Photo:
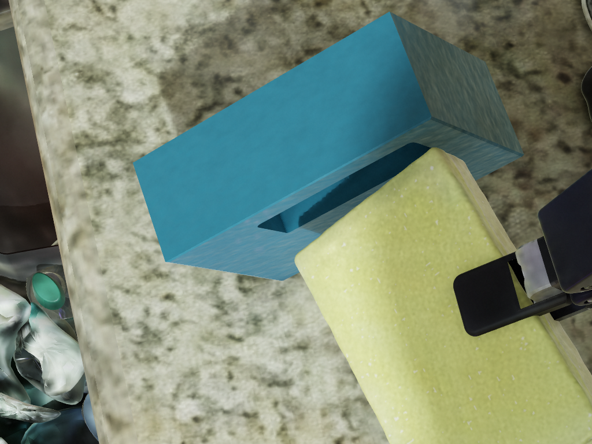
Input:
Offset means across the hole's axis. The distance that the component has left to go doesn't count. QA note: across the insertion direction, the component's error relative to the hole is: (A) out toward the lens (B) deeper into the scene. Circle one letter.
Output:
A
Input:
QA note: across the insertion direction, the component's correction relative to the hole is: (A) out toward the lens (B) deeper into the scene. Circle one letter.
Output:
B
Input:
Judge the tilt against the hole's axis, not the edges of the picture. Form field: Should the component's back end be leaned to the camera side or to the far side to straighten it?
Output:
The back end should be leaned 9° to the far side.
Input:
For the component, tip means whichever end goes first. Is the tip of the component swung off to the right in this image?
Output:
No.
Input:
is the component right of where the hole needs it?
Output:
yes
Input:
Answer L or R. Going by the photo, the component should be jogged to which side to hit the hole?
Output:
L
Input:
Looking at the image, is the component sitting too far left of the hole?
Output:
No
